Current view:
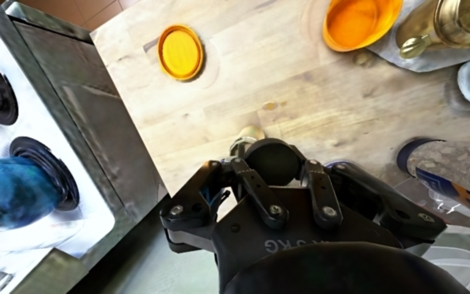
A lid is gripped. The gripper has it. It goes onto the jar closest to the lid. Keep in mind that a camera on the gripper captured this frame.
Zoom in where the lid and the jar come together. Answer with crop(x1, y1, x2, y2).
crop(220, 80, 350, 210)
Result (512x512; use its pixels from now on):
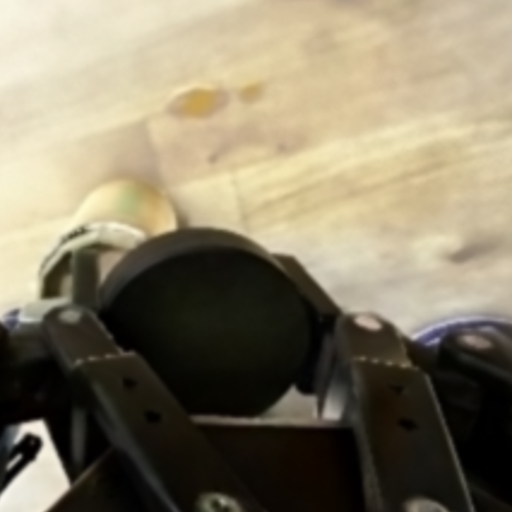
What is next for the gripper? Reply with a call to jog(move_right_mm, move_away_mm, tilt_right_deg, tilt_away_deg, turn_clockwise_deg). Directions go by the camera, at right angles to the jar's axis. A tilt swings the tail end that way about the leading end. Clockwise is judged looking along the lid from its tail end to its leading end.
jog(-24.7, 11.9, -9, -4, 0)
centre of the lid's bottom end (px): [192, 321]
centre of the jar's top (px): [103, 306]
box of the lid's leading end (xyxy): [92, 226, 294, 403]
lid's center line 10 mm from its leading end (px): [199, 341]
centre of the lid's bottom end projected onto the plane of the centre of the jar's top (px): [189, 281]
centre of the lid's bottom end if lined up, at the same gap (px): [90, 348]
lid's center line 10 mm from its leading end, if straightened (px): [193, 338]
